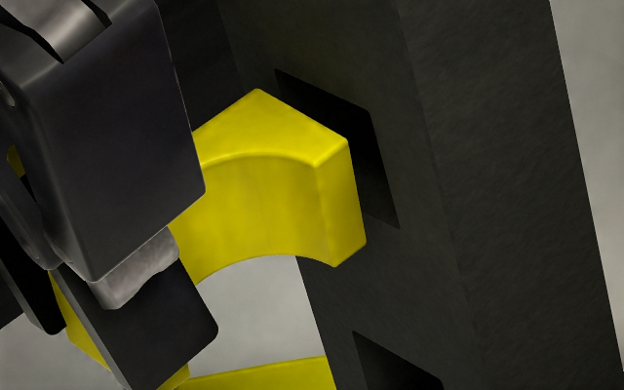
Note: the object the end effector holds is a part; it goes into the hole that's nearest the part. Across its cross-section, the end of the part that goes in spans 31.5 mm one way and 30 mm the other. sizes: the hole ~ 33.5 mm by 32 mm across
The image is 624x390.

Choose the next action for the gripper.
Turn the part 6° counterclockwise, as seen from its rear end. Then guide it straight in.
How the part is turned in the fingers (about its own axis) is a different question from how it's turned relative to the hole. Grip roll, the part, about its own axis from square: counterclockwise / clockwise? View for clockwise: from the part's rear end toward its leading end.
Clockwise
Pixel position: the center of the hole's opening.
[336, 149]
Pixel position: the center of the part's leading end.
[313, 165]
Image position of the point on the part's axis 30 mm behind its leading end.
[208, 242]
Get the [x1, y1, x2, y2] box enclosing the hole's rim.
[270, 64, 402, 234]
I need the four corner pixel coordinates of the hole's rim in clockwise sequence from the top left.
[270, 64], [369, 111], [402, 234], [306, 183]
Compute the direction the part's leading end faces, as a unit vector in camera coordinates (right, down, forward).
[0.73, -0.54, 0.43]
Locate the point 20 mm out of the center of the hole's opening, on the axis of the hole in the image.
[267, 200]
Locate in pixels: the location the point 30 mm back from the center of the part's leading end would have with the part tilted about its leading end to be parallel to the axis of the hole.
[207, 242]
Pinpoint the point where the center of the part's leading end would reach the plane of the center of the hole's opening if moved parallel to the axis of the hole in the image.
[334, 149]
